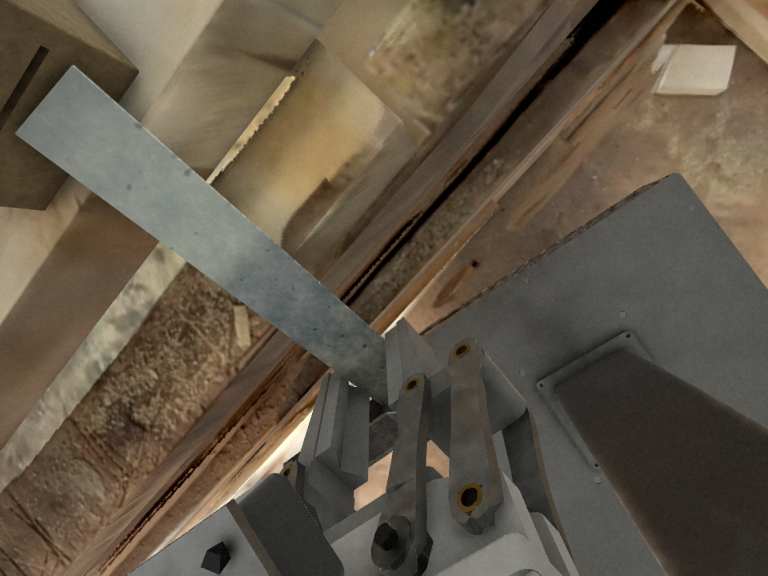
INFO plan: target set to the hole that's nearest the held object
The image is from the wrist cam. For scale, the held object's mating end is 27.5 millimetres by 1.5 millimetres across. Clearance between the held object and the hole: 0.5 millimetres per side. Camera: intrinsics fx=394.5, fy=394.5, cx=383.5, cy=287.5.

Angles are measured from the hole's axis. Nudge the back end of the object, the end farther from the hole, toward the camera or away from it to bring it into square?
Toward the camera

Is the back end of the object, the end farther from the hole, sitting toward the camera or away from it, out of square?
Away from it

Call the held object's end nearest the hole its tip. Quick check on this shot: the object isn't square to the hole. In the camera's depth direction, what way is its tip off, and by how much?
Toward the camera, 34°

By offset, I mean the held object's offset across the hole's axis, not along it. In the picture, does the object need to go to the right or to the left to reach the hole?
It needs to go to the left.

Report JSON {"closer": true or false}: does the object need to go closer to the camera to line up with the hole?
{"closer": true}

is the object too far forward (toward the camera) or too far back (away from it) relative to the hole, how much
too far back, 3.0 mm

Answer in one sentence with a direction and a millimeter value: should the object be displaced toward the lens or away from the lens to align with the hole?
It should be displaced 3.0 mm toward the lens.

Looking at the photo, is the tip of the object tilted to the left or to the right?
To the left.

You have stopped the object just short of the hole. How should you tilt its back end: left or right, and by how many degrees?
Left, 12°

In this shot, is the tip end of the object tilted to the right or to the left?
It's tilted to the left.
